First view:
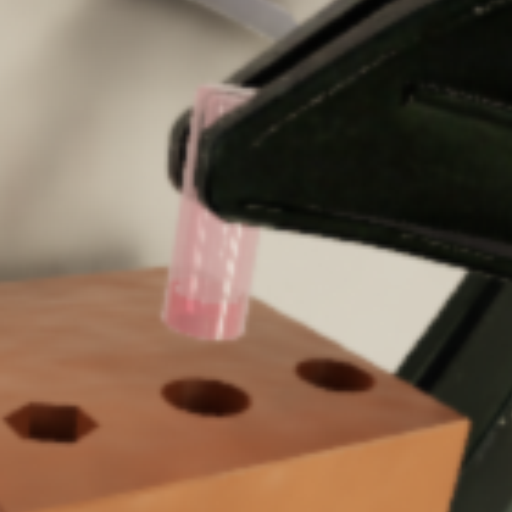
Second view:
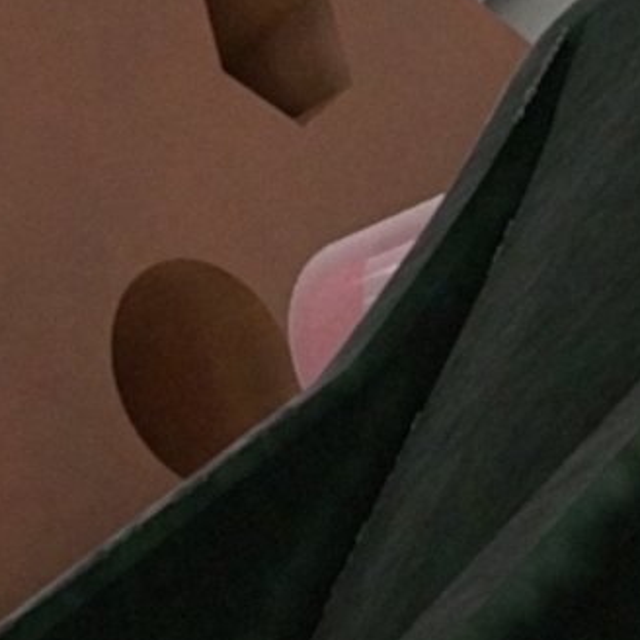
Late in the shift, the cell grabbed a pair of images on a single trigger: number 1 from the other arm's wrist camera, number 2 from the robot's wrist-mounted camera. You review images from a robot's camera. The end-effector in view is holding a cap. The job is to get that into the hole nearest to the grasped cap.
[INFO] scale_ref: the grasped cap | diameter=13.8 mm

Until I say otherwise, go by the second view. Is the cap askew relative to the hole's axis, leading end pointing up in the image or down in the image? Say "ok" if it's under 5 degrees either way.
ok
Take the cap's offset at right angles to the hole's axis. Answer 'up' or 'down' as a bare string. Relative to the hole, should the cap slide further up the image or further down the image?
up
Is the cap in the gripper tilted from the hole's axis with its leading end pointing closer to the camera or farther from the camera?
farther
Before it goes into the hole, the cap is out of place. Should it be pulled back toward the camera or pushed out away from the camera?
Pulled back
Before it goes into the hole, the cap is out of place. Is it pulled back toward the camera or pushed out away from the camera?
Pushed out
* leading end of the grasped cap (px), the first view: [202, 325]
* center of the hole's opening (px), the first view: [206, 396]
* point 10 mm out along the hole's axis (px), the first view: [212, 340]
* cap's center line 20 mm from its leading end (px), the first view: [221, 207]
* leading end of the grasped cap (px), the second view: [376, 352]
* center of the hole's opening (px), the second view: [209, 373]
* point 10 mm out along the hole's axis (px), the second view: [318, 323]
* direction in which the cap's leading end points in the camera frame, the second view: [-0.64, 0.27, 0.72]
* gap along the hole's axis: 11.1 mm
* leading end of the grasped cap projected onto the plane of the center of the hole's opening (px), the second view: [254, 405]
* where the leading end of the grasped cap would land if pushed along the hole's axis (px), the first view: [196, 387]
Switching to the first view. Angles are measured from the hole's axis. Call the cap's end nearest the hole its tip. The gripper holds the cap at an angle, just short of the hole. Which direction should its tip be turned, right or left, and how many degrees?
Right, 3 degrees
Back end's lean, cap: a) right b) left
a
